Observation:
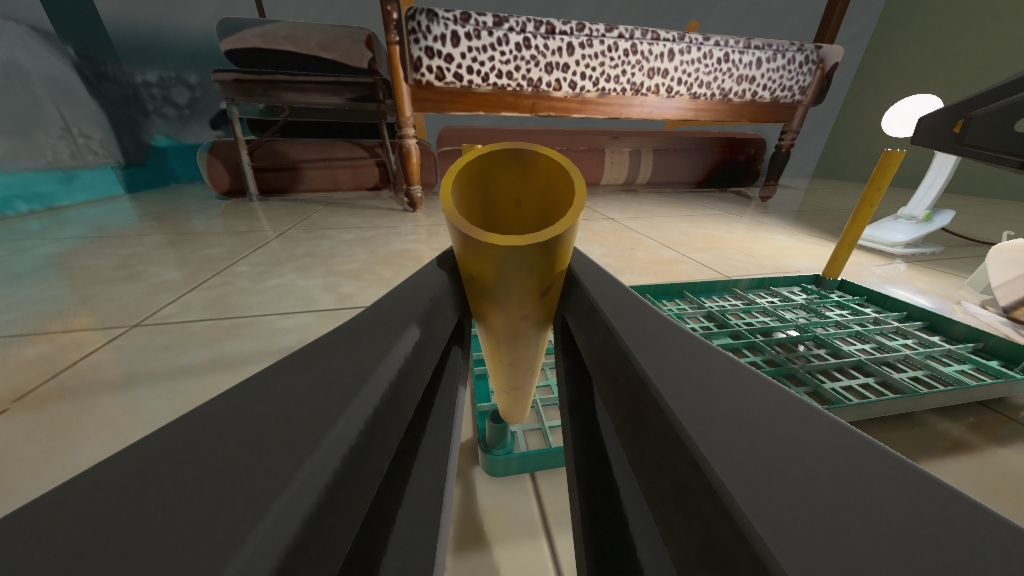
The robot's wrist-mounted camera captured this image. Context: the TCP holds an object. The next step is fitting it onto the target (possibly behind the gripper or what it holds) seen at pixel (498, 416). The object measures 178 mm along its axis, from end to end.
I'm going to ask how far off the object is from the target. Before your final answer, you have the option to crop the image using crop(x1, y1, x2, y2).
crop(420, 280, 570, 430)
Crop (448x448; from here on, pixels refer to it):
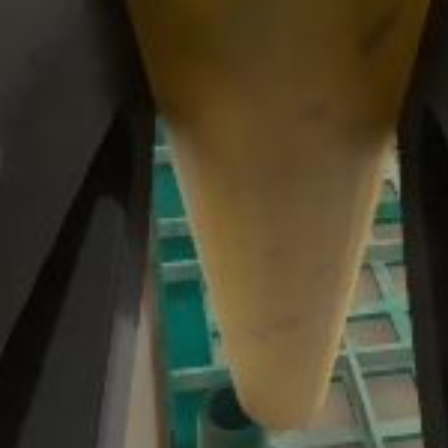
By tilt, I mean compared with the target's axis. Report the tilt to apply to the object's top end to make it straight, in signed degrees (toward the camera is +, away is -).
-33.4°
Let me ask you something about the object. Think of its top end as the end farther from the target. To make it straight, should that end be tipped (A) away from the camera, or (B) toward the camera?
A
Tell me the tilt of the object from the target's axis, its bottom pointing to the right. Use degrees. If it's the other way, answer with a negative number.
1.4
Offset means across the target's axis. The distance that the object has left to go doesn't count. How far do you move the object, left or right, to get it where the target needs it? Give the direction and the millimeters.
10 mm left
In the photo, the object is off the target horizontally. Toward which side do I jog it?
The left side
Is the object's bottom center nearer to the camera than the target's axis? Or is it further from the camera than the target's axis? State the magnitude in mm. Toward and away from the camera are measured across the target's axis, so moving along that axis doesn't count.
nearer, 1 mm
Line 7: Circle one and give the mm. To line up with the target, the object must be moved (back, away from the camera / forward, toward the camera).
Back, away from the camera, 1 mm
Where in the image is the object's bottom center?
[281, 381]
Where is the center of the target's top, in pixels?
[233, 407]
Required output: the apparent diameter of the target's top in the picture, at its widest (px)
71 px
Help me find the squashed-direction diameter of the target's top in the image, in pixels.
58 px
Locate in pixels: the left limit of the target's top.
[197, 407]
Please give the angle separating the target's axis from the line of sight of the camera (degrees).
40.8°
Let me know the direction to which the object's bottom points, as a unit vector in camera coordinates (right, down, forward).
[0.01, 0.50, 0.86]
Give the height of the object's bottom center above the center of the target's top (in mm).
10 mm
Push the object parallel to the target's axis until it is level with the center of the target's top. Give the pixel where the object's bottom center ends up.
[280, 413]
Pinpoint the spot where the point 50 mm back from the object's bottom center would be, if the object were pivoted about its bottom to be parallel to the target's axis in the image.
[286, 189]
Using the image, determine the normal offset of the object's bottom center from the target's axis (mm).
10 mm
